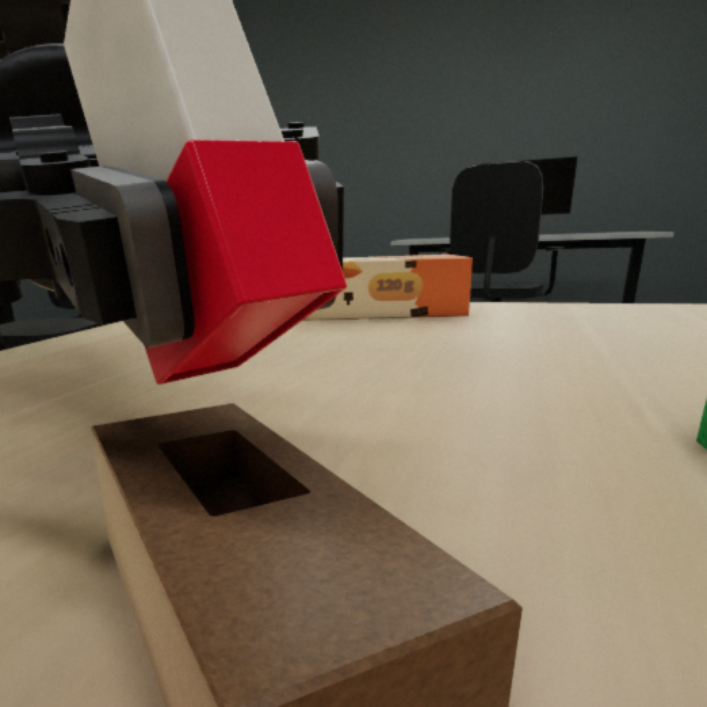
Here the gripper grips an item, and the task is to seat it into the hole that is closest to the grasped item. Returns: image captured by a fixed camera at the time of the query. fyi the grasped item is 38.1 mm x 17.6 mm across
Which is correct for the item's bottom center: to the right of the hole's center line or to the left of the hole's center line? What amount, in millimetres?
right, 4 mm

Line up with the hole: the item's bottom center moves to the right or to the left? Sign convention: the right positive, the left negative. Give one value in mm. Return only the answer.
-4

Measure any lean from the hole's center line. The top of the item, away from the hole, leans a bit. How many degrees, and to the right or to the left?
14° to the left

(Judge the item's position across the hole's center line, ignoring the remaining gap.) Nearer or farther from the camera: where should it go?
farther

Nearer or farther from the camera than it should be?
nearer

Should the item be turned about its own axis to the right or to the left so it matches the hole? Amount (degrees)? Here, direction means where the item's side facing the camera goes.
left, 8°

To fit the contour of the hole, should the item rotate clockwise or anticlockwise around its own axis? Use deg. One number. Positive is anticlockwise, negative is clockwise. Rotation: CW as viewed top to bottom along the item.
-8

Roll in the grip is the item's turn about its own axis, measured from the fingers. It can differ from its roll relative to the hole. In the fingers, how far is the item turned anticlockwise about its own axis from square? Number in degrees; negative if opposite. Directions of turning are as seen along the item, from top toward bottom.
9

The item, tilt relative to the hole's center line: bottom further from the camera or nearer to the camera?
nearer

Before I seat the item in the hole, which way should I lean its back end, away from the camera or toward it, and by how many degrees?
Toward the camera, by 23 degrees.

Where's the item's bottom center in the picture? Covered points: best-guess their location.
[239, 343]

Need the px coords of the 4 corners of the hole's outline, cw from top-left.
[156, 443], [234, 429], [312, 492], [211, 517]

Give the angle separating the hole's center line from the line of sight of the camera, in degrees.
67°

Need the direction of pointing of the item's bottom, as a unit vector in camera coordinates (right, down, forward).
[0.31, 0.95, -0.04]

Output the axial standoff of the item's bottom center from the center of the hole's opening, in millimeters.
28 mm

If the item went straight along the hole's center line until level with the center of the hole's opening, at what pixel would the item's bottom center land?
[248, 501]

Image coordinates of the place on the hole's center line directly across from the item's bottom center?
[215, 327]
